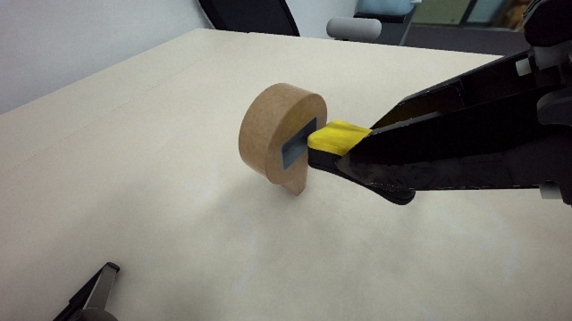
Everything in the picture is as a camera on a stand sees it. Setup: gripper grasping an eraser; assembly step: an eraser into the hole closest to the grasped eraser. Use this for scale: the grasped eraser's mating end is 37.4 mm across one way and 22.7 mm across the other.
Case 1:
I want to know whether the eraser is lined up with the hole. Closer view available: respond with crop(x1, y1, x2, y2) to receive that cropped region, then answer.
crop(240, 90, 350, 200)
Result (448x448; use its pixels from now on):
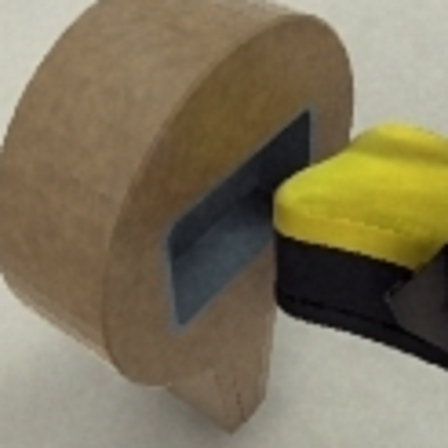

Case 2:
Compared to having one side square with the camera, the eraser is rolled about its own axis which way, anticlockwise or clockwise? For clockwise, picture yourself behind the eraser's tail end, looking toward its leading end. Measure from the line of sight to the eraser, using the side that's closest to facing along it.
anticlockwise

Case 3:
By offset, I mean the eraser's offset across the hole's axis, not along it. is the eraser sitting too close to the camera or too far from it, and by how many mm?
too far from the camera, 10.9 mm

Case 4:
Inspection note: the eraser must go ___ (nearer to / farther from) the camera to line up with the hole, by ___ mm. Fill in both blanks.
Nearer to, 10.9 mm

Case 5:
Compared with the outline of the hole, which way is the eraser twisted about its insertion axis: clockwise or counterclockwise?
It's twisted clockwise.

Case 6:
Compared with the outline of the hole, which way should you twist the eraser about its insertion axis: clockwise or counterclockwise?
Twist it counterclockwise.

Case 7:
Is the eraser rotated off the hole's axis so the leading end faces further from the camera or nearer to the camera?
further

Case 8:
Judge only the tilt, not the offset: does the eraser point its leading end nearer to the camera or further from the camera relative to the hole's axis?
further

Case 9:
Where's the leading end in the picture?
[320, 208]

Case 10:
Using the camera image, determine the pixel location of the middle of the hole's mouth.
[245, 217]

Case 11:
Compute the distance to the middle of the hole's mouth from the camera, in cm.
13.6 cm

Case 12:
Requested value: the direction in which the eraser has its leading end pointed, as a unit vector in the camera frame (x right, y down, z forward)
[-0.72, -0.33, 0.61]

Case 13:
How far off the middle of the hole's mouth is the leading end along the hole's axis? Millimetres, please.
7.2 mm

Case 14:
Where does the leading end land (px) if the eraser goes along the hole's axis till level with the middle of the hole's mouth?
[287, 192]

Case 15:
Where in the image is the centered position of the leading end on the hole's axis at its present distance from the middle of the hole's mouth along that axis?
[279, 235]

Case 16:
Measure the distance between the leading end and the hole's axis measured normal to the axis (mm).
13.1 mm
